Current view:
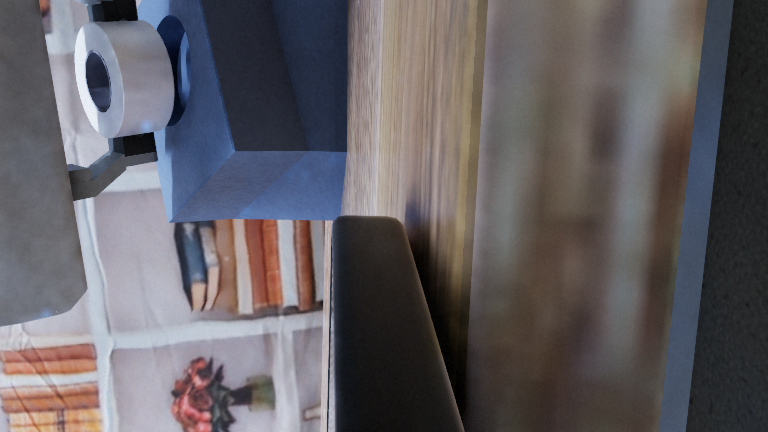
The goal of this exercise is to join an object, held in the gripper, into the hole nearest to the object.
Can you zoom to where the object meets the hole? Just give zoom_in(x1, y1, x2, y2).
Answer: zoom_in(40, 0, 260, 220)
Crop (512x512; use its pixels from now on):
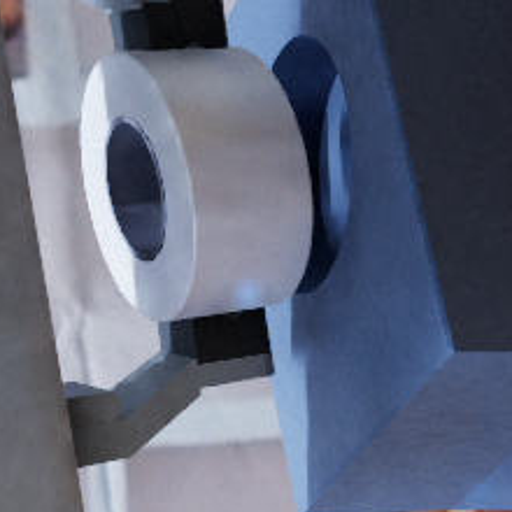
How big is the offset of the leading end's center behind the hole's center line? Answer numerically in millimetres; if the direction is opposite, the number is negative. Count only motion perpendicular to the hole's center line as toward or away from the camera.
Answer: -1.1
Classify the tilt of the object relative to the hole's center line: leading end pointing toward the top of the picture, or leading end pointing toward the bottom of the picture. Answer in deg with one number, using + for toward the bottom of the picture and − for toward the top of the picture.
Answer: -8
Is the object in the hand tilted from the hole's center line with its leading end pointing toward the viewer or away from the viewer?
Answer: Away
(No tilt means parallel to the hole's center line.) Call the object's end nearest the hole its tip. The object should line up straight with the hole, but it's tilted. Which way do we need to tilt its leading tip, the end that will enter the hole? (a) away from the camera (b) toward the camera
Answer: b
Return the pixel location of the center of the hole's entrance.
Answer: x=300, y=165
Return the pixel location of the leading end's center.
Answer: x=251, y=178
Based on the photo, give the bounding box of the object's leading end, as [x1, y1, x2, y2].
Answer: [194, 46, 314, 304]
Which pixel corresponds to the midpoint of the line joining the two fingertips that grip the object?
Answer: x=241, y=178
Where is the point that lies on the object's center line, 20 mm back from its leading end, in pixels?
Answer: x=157, y=187
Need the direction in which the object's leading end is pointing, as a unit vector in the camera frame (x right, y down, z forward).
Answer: [0.73, -0.21, 0.65]
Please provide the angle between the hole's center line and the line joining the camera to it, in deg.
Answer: 69°
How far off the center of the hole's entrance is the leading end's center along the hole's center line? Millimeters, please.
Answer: 10.8 mm
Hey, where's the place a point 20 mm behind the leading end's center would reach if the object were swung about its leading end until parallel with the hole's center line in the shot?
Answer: x=153, y=172
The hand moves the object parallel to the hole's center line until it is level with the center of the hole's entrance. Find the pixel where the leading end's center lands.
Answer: x=302, y=181
